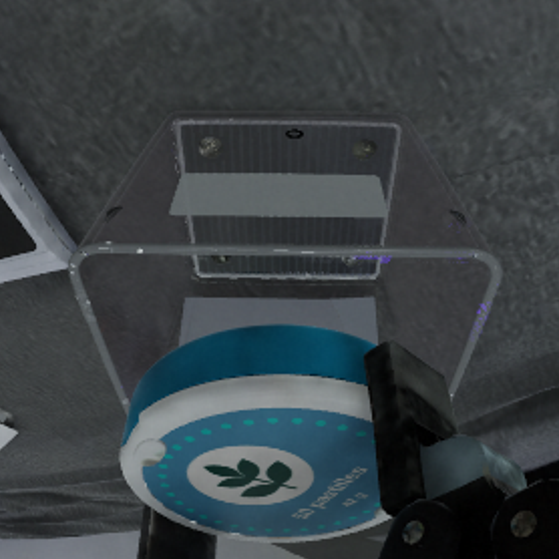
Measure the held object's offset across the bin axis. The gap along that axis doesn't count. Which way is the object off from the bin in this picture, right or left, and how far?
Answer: Left, 1 mm
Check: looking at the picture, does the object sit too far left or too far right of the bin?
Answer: Too far left
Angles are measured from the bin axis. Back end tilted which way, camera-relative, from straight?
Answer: Toward the camera.
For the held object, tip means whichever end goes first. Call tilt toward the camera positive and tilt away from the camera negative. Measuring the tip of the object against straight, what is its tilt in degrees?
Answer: -5°
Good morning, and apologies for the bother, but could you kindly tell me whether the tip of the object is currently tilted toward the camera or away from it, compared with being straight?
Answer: Away
